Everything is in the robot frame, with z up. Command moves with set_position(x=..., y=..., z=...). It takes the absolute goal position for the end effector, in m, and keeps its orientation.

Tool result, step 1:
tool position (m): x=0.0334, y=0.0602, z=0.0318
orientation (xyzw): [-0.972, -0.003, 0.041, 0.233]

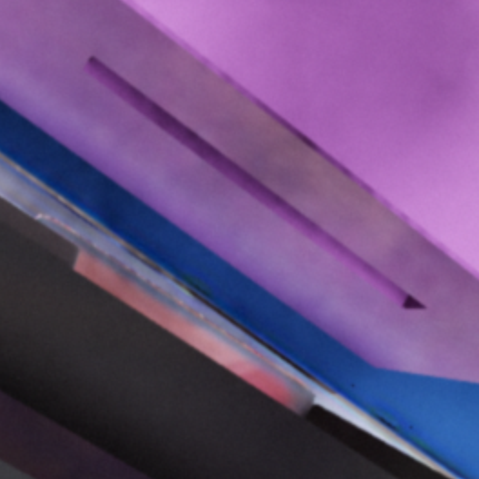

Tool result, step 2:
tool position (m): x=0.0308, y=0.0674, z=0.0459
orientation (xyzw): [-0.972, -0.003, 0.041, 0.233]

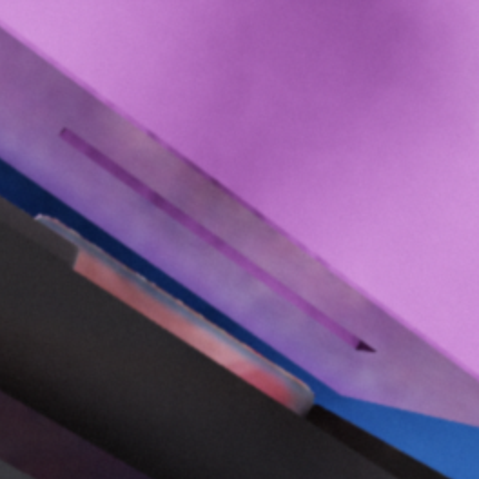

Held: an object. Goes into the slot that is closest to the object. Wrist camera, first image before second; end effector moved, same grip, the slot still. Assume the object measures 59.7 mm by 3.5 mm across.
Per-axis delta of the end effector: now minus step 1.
x=-0.0026, y=0.0072, z=0.0141
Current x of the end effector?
0.0308
